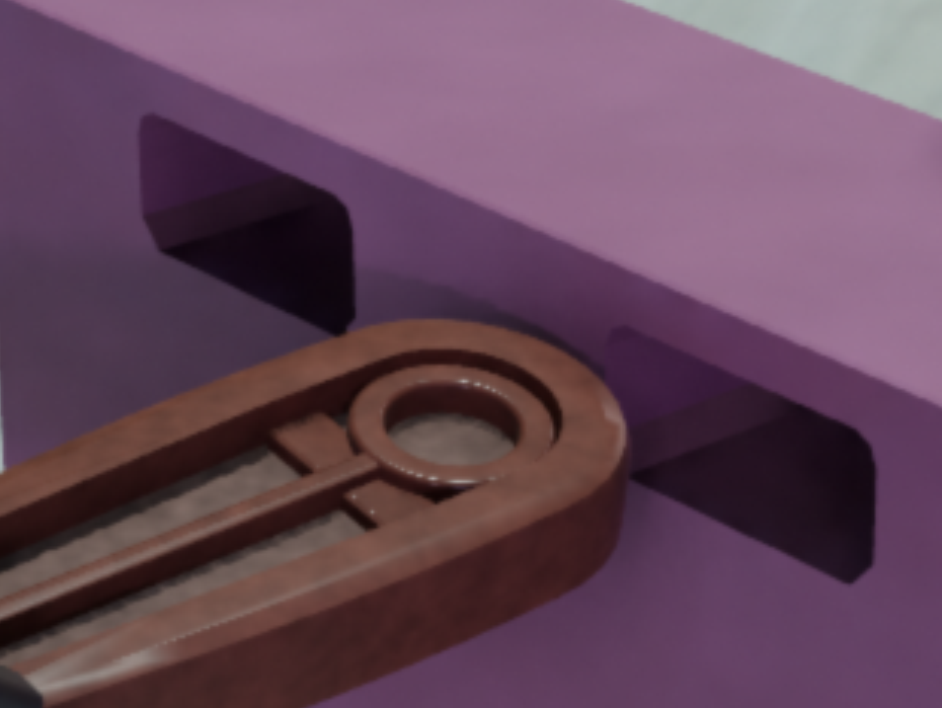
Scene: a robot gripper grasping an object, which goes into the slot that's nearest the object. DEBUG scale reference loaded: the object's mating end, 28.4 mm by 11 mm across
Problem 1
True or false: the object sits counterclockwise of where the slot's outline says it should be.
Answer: False.
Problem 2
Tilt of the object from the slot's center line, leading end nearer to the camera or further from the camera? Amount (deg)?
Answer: 2° nearer
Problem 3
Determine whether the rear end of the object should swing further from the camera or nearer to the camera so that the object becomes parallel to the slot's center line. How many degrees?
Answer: 2° nearer
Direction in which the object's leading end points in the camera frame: [0.71, -0.32, 0.63]
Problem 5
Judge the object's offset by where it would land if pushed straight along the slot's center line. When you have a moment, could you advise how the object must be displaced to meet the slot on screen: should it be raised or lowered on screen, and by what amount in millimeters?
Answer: Lowered, 7 mm
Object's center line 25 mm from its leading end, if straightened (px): (336, 500)
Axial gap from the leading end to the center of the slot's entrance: 3 mm
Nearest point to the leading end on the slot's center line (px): (708, 463)
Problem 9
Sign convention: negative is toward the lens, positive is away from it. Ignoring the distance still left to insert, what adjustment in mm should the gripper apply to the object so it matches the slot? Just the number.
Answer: -12
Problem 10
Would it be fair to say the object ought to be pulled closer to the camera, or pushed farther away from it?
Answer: pulled
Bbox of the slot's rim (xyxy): [604, 325, 876, 584]
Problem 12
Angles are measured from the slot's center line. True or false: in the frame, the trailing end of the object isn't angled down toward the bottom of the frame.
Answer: False
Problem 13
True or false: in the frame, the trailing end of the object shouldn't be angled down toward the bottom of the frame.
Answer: True
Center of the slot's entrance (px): (735, 453)
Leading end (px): (585, 410)
